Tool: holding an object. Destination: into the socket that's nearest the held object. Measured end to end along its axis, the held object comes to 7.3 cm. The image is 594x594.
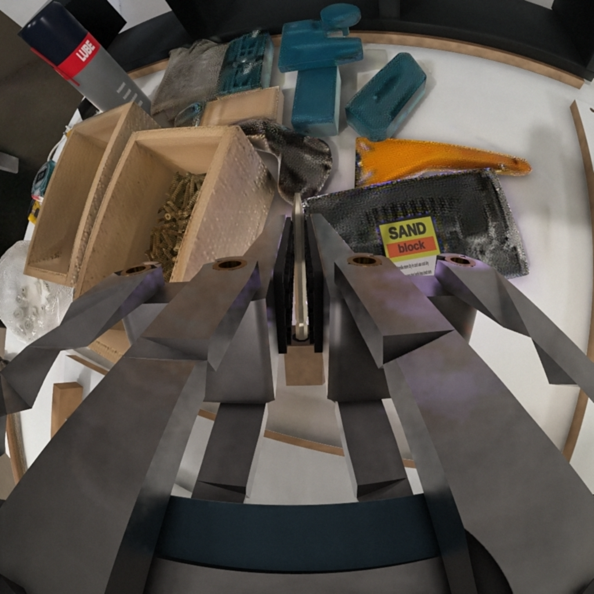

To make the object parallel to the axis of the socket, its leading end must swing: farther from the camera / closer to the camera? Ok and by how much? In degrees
5° closer

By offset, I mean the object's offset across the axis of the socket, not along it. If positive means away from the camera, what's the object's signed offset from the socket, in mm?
-2.6 mm

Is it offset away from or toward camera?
Toward
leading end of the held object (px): (301, 336)
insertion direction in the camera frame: [0.03, 0.90, 0.44]
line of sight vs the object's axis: 52°
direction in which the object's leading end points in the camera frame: [0.03, 0.86, 0.52]
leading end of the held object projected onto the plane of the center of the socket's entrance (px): (301, 339)
